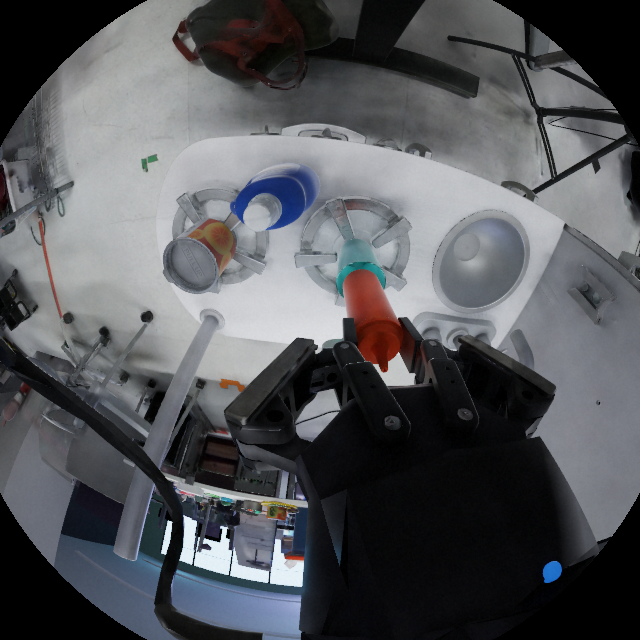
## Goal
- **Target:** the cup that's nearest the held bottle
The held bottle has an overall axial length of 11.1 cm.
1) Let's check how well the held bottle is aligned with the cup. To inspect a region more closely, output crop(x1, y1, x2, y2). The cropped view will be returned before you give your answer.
crop(250, 230, 460, 440)
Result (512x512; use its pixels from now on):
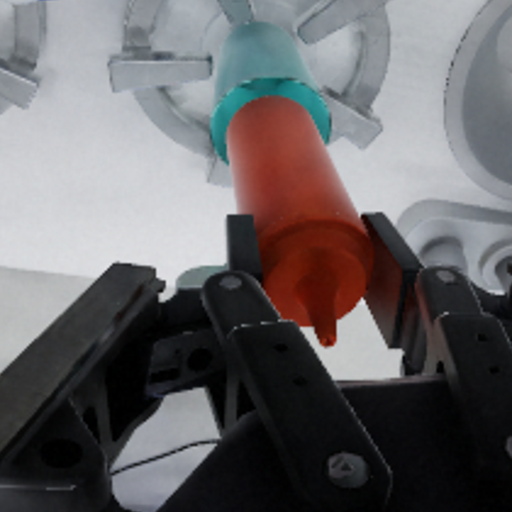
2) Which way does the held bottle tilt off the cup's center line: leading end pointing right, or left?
left
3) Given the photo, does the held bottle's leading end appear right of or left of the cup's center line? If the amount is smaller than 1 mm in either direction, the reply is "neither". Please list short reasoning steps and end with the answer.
Leading end at (271, 137), cup at (270, 130)
Gap along the axis ≈ 4.7 mm
Pushed straight in, it lands at (270, 131)
Its miss has a component of 0.7 px left
Scale that way ≈ 2.59 px/mm
Offset = 0.7 / 2.59 = 0.3 mm
Answer: neither
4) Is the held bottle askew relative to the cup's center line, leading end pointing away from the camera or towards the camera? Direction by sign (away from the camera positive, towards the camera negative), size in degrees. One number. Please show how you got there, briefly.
If it were straight, the held bottle would be seen about 33° from end-on
It's seen about 26° from end-on
Its back end leans 33 - 26 = 7° towards the camera, so its leading end points away from the camera
Answer: 7
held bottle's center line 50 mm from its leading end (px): (292, 205)
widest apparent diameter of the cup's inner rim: 118 px
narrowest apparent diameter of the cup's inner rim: 99 px
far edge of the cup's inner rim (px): (278, 177)
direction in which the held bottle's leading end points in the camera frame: [0.01, -0.53, 0.85]
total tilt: 9°
